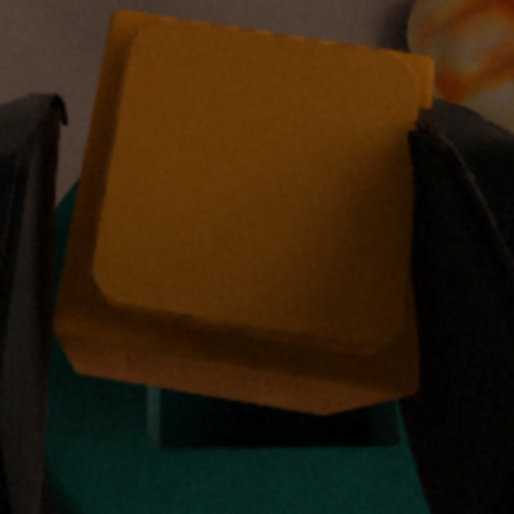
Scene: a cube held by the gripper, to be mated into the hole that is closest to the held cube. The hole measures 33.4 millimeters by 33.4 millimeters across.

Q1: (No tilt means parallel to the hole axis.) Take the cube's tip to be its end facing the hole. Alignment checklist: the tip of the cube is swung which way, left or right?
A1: left
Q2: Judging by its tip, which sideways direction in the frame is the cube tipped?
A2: Left
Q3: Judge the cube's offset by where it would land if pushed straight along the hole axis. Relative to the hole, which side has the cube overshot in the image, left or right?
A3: Left
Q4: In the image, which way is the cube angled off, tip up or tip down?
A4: Tip up
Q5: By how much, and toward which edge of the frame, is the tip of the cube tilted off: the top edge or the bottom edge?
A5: 6.8° toward the top edge
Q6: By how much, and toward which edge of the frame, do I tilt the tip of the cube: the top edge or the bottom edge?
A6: 6.8° toward the bottom edge
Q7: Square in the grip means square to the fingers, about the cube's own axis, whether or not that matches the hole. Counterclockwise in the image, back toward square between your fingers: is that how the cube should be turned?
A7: Yes
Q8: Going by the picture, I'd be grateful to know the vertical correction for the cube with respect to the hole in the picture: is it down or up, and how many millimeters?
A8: Down, 3.2 mm
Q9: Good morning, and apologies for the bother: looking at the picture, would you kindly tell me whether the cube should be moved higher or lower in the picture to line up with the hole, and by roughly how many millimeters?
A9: Lower, by 3.2 mm
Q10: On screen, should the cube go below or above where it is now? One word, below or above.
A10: below
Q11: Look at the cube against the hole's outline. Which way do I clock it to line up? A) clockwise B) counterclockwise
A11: B
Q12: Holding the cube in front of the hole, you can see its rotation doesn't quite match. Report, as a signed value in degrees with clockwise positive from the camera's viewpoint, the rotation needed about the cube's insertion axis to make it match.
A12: -9.1 degrees
